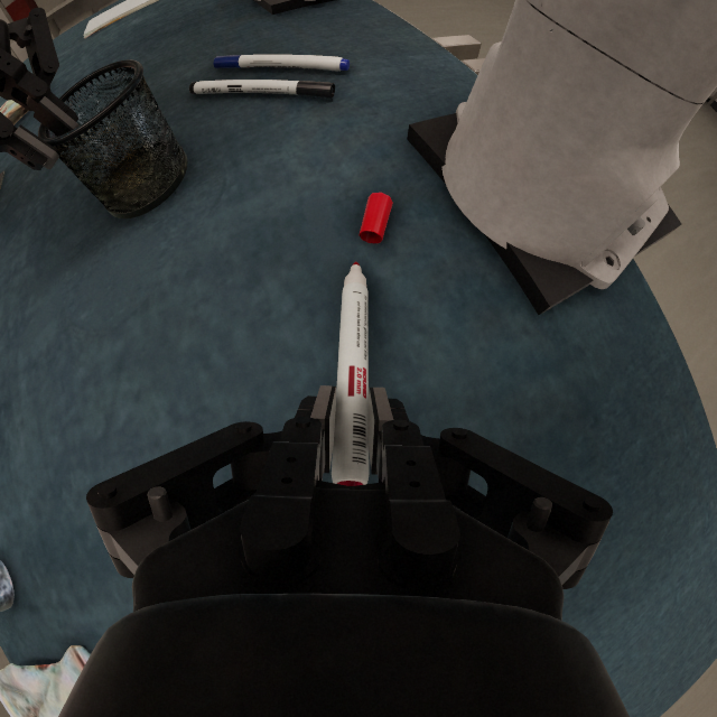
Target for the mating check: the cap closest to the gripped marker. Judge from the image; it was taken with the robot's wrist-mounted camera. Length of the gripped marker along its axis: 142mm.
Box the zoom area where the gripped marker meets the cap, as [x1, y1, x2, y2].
[310, 200, 430, 320]
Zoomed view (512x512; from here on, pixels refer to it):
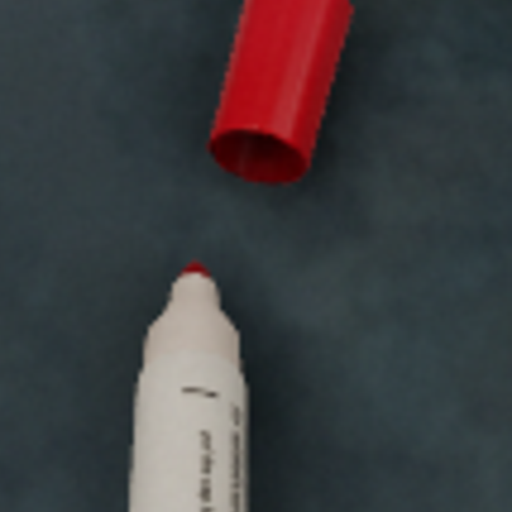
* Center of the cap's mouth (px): (257, 157)
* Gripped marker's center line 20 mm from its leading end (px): (192, 357)
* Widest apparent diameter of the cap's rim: 90 px
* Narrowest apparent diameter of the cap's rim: 47 px
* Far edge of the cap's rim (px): (251, 179)
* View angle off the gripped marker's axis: 40°
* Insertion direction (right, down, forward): [0.23, -0.95, 0.23]
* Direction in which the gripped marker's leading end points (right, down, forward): [0.01, -0.82, 0.58]
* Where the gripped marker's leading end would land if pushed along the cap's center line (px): (224, 158)
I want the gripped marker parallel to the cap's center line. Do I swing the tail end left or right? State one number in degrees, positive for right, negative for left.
-9
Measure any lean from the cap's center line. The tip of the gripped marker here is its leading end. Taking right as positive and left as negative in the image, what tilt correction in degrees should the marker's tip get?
9°
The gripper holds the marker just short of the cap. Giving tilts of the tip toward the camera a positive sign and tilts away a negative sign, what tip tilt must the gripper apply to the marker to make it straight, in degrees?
+23°
